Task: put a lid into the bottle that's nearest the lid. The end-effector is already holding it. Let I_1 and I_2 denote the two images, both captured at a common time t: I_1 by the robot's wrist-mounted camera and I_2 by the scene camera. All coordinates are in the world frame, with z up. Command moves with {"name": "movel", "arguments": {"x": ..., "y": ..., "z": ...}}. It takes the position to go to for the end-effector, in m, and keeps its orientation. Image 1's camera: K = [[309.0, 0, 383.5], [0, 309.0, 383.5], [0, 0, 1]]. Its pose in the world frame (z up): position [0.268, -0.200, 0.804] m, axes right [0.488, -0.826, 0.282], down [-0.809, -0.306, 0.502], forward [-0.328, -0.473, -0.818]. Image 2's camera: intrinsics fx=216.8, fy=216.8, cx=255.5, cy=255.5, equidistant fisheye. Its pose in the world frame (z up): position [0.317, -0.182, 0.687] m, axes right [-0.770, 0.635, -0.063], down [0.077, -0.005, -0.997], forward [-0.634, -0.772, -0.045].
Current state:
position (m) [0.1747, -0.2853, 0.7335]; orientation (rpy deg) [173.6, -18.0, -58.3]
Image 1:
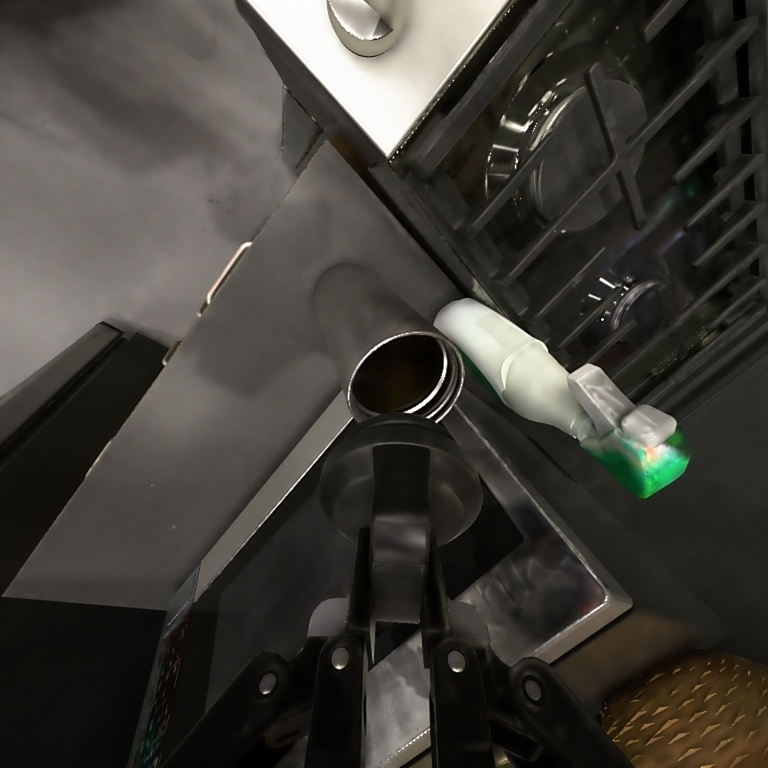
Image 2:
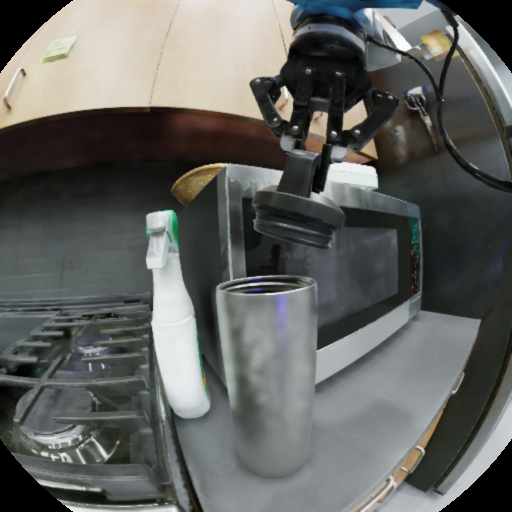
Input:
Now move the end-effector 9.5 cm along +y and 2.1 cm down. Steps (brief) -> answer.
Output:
Now at [0.1747, -0.2853, 0.7335]
Move by [0.0000, 0.0950, -0.0210]
x: 0.1747 + 0.0000 = 0.1747
y: -0.2853 + 0.0950 = -0.1903
z: 0.7335 - 0.0210 = 0.7125
Answer: {"name": "movel", "arguments": {"x": 0.1747, "y": -0.1903, "z": 0.7125}}
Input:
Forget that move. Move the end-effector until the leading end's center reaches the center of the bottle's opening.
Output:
{"name": "movel", "arguments": {"x": 0.2010, "y": -0.2884, "z": 0.7025}}
